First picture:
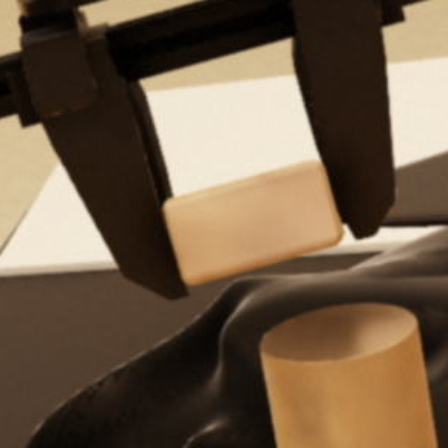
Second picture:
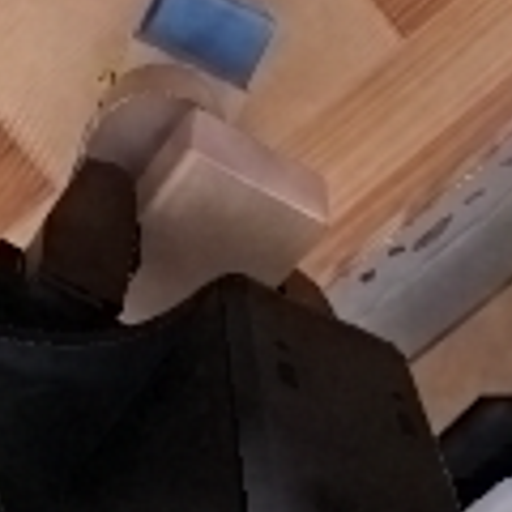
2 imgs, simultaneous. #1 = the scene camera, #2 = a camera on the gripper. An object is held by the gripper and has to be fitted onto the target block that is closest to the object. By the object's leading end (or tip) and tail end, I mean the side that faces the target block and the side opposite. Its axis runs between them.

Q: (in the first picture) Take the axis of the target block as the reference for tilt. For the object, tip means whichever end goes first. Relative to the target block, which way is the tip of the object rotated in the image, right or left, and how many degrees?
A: Right, 6 degrees

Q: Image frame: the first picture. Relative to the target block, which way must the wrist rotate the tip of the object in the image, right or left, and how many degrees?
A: Left, 6 degrees

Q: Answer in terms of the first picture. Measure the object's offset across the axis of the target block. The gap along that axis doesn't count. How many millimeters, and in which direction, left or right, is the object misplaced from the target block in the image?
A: 10 mm, left

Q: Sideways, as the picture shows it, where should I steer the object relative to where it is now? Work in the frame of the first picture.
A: Further right

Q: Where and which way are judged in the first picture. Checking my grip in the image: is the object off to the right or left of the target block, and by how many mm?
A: Left, 10 mm

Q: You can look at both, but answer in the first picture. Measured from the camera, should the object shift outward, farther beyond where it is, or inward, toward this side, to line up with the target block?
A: Inward

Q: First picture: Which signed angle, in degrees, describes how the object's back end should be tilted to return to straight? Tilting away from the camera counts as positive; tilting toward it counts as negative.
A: -18°
